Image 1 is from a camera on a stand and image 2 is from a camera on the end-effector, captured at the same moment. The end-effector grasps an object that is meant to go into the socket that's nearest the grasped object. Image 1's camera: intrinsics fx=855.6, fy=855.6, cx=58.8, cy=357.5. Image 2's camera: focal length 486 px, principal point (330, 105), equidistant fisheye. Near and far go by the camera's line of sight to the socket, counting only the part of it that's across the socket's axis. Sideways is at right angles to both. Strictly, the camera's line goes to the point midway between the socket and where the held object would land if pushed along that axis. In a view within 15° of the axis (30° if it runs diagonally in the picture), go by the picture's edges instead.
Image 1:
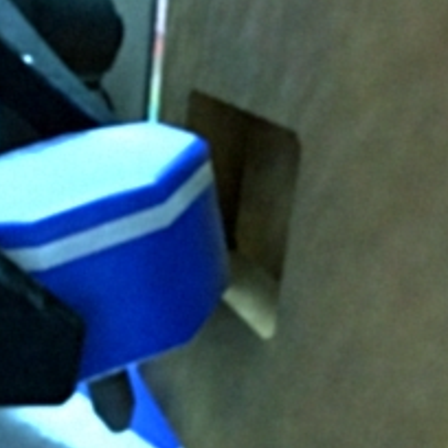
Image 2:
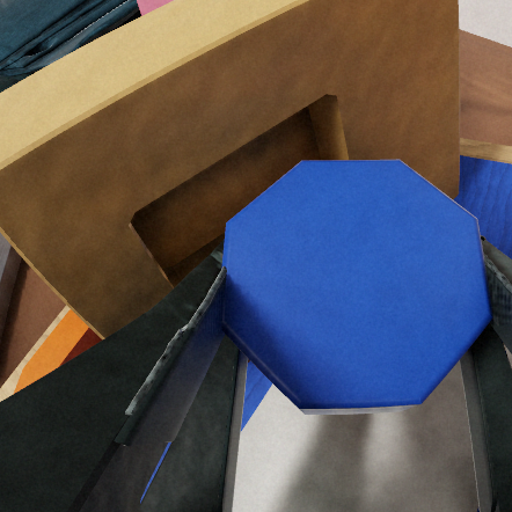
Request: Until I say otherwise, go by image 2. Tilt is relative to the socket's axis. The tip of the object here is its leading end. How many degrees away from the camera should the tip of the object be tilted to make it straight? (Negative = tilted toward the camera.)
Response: 18°
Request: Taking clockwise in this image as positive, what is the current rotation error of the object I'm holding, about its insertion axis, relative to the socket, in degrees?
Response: -2°
